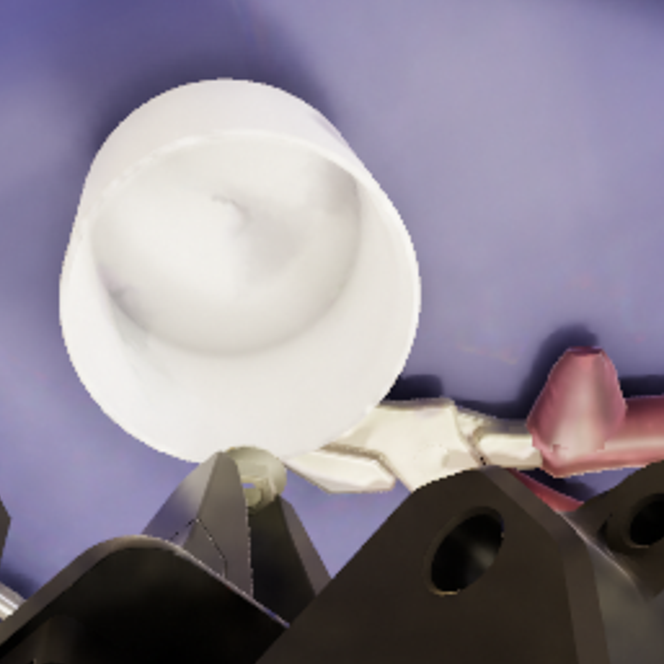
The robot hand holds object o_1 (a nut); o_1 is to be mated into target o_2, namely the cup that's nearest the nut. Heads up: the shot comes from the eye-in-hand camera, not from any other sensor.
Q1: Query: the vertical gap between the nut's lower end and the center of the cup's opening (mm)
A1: 26.0 mm
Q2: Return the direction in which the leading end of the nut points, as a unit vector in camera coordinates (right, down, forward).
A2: [0.01, -0.62, 0.78]
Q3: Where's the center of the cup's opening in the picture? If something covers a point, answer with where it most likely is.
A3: [241, 313]
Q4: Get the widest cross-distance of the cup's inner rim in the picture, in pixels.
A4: 344 px
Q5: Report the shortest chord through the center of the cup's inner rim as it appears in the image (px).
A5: 321 px
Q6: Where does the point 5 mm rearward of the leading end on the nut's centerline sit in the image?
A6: [246, 494]
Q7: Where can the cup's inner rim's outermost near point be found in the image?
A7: [216, 139]
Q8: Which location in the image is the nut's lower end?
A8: [246, 476]
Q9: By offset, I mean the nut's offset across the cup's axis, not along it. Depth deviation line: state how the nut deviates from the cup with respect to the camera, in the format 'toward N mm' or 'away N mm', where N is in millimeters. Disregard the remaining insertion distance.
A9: away 18.8 mm
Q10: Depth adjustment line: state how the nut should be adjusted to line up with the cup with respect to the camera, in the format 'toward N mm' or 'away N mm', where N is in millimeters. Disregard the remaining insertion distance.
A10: toward 18.8 mm
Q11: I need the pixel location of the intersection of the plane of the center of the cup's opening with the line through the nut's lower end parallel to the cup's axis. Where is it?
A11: [236, 404]
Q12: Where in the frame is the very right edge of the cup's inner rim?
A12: [415, 285]
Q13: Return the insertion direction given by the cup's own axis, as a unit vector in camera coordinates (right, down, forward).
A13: [-0.07, -0.55, 0.83]
